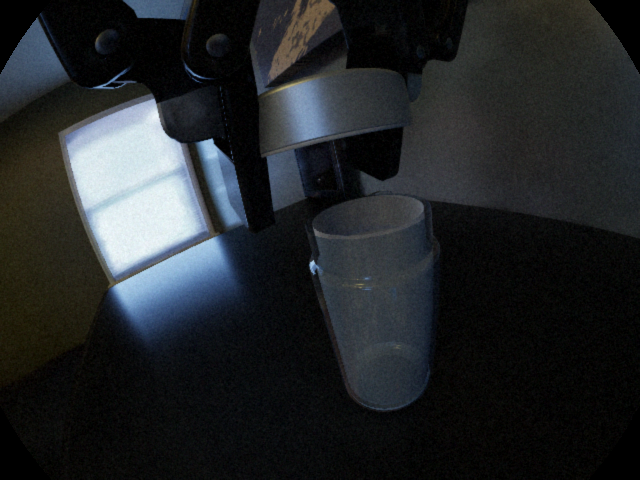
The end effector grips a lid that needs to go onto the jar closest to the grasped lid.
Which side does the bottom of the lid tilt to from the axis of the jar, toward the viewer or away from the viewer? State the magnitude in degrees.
0 deg
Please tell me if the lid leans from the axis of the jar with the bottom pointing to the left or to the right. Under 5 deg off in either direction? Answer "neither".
neither
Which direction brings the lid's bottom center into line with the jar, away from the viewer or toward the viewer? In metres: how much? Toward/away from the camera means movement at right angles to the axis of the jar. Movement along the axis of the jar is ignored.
0.005 m away
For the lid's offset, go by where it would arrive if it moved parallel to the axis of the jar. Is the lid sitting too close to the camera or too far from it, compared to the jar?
Too close
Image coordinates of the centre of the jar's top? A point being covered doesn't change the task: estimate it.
(372, 244)
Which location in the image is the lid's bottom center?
(331, 139)
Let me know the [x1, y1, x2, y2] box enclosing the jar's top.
[310, 220, 437, 281]
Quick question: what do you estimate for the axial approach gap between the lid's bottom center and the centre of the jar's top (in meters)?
0.035
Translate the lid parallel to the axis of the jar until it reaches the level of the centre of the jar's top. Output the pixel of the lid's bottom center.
(355, 254)
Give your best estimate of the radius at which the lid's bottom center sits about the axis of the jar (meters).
0.008
